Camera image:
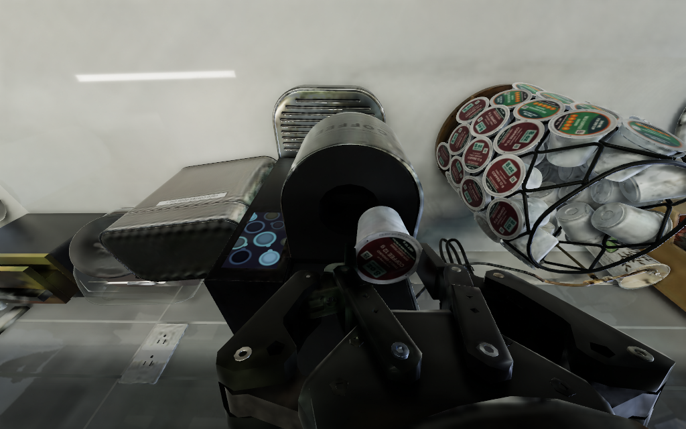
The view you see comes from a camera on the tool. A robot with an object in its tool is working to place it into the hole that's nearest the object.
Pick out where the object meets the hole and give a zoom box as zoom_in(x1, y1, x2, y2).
zoom_in(250, 120, 470, 340)
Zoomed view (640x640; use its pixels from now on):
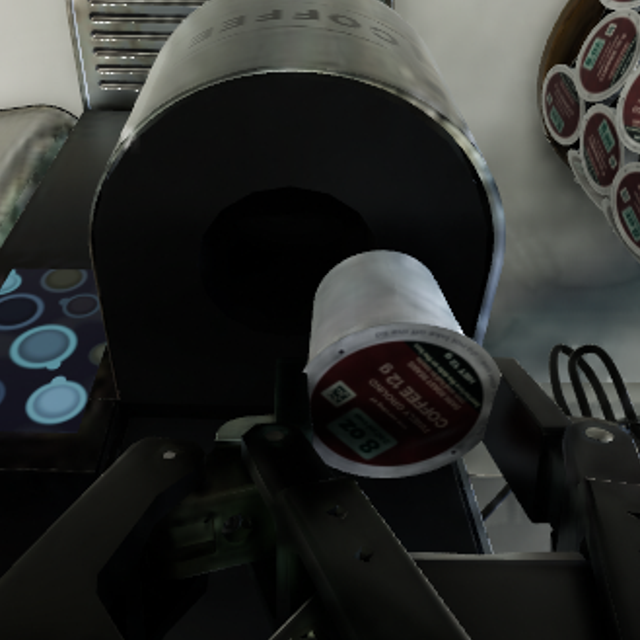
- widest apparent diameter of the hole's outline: 182 px
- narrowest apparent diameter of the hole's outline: 147 px
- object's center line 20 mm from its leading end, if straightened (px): (382, 345)
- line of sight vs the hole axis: 36°
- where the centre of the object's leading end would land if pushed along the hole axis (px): (371, 278)
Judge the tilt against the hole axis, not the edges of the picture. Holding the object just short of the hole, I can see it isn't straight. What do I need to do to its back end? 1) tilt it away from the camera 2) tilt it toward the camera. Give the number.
1
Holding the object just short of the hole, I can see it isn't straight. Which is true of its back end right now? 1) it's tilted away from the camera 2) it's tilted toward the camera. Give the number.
2
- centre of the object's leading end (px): (374, 299)
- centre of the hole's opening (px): (288, 266)
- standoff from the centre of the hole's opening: 10.2 mm
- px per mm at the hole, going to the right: 3.3
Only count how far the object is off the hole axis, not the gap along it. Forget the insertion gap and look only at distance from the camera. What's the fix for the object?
Move it toward the camera.
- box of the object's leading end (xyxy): [315, 248, 435, 345]
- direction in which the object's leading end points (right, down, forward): [0.02, -0.55, 0.84]
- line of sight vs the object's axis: 36°
